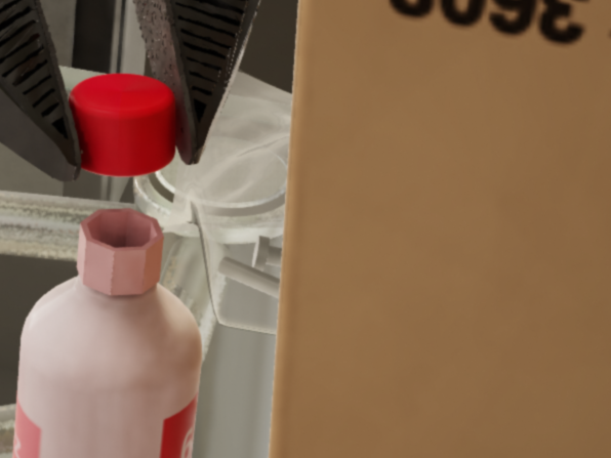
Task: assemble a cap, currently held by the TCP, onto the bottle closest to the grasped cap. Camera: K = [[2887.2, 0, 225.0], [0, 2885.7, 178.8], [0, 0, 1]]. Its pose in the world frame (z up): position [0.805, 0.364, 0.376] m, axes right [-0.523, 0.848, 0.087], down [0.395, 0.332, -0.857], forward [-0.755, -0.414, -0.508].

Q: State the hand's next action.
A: Tilt the cap's top 3° right and 5° to the near side, pivoting on its bottom. Shift the cap 1.7 mm right and 2.8 mm to the near side. Then push it straight on.
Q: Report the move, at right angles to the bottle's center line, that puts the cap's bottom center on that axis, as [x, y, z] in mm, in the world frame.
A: [1.5, 2.9, 0.0]
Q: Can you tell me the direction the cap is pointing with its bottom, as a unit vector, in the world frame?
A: [0.05, 0.09, -0.99]
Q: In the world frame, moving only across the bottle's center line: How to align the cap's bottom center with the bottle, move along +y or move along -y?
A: +y
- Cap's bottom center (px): (121, 156)
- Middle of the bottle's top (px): (122, 229)
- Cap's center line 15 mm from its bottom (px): (122, 94)
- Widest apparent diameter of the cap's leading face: 108 px
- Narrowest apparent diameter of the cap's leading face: 45 px
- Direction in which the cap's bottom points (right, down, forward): [-0.03, 0.90, 0.43]
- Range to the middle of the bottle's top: 64.3 cm
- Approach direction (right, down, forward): [-0.09, 0.86, 0.51]
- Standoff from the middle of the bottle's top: 17.1 mm
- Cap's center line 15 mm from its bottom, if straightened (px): (125, 97)
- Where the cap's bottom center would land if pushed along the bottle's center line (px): (115, 222)
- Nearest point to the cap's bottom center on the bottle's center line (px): (128, 163)
